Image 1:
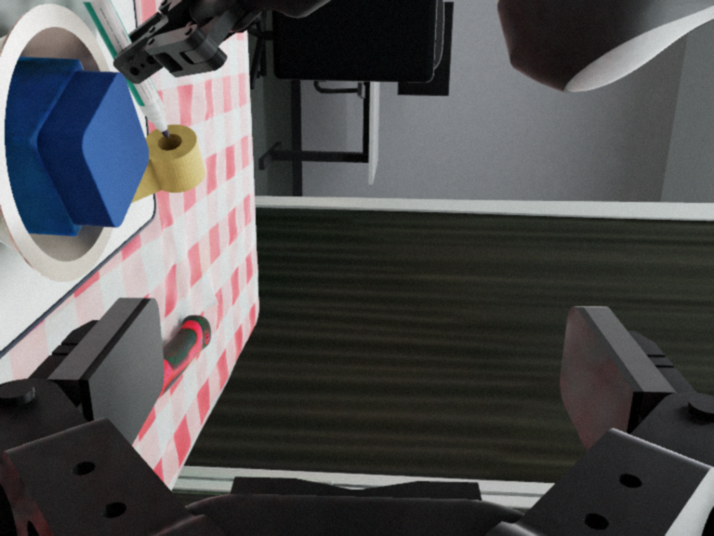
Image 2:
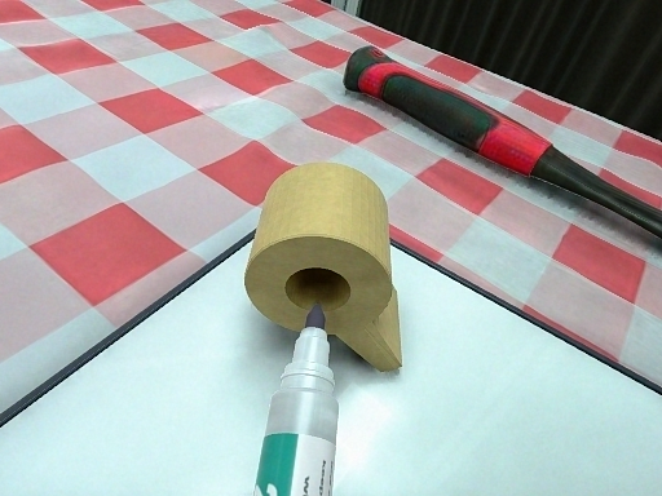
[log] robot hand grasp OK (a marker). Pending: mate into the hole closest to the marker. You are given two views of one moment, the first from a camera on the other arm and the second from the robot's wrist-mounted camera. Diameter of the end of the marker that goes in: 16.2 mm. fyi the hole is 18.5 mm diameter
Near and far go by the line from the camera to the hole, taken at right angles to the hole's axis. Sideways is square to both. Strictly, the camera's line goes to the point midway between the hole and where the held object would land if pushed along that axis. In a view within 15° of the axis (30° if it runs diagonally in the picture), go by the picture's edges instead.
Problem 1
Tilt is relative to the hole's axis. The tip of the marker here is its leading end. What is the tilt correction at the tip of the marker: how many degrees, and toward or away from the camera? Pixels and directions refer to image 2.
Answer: 9.5° away from the camera

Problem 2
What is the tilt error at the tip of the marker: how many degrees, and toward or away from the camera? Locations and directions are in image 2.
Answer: 9.5° toward the camera

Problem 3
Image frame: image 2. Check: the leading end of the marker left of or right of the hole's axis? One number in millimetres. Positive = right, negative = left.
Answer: +0.4

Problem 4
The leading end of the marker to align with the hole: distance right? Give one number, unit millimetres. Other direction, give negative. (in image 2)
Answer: -0.4

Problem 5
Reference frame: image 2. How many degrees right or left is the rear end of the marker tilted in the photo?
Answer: 1.5° left.

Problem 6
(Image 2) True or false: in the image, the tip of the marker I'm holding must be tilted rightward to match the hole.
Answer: False
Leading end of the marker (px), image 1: (168, 137)
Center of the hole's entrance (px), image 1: (169, 142)
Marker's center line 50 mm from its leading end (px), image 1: (139, 83)
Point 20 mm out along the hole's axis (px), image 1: (163, 121)
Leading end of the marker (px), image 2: (317, 304)
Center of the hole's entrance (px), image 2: (317, 290)
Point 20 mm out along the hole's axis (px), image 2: (311, 351)
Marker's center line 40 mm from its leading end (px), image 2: (297, 463)
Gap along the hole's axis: 4.8 mm
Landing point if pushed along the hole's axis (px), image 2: (319, 291)
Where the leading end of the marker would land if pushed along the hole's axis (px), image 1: (169, 142)

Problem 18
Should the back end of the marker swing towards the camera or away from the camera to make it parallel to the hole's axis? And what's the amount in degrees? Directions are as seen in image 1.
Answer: Towards, 4.6°

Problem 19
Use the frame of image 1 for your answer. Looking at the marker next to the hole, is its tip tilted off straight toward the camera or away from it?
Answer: Its tip is tilted off toward the camera.
